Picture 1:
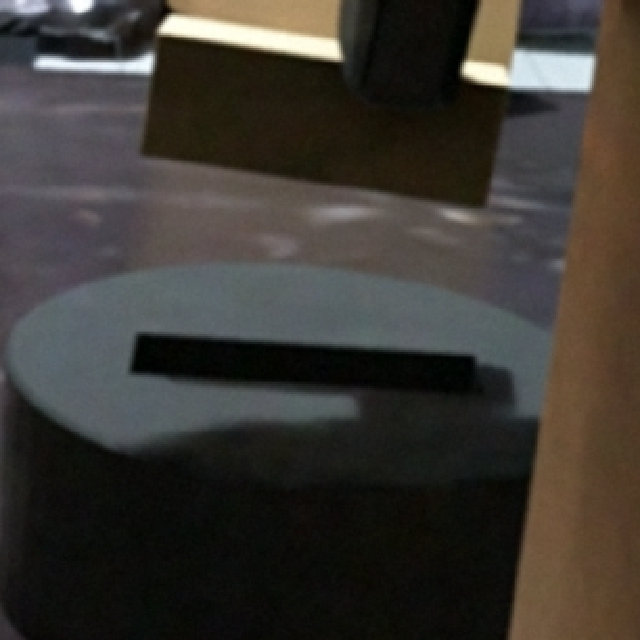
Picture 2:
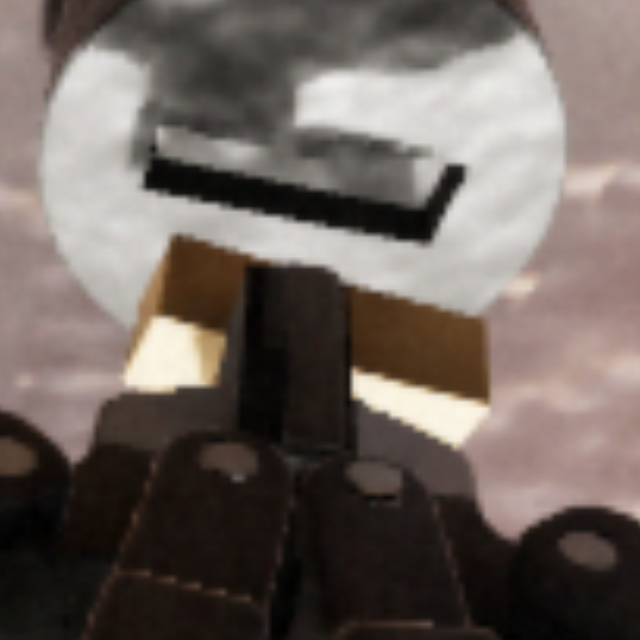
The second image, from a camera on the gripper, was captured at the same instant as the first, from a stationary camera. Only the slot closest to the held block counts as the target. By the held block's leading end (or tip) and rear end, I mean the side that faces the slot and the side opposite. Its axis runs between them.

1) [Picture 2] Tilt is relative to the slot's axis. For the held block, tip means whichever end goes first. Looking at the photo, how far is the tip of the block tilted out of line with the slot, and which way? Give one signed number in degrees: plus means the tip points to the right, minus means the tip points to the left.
6°

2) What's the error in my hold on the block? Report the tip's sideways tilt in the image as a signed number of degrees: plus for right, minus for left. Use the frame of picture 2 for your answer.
6°

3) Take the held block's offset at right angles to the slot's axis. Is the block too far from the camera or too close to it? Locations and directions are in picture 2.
Too far from the camera, by 4 mm.

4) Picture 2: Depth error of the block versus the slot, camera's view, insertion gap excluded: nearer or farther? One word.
farther

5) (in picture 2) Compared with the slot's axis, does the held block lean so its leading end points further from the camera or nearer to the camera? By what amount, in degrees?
nearer, 4 deg

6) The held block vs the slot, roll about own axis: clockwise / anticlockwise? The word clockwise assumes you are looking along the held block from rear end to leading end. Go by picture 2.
clockwise

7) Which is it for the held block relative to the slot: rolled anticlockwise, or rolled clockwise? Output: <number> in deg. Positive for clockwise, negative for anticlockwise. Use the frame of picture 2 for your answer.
3

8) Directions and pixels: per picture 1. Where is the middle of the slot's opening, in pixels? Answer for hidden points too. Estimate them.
(305, 364)

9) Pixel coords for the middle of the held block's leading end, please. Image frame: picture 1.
(313, 172)

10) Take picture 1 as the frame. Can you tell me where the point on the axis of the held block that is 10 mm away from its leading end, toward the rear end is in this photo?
(328, 89)

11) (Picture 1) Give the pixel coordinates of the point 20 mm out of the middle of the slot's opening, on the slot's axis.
(321, 207)

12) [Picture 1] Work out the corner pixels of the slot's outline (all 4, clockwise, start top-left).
(128, 331), (475, 354), (488, 397), (128, 374)

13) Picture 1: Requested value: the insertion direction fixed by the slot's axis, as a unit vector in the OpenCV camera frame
[-0.06, 0.90, 0.43]

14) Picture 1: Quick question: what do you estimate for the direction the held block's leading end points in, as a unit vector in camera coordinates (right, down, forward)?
[-0.14, 0.93, 0.34]

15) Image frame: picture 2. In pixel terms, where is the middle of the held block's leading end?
(313, 310)

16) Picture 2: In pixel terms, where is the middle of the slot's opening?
(304, 179)

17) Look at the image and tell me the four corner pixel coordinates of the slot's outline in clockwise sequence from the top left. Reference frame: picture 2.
(162, 105), (470, 166), (436, 247), (138, 189)

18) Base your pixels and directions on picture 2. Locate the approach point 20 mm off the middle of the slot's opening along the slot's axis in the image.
(312, 272)

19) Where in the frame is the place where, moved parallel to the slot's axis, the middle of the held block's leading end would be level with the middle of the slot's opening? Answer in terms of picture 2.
(305, 202)

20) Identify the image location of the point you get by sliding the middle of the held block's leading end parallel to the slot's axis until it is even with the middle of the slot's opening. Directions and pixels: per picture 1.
(294, 352)
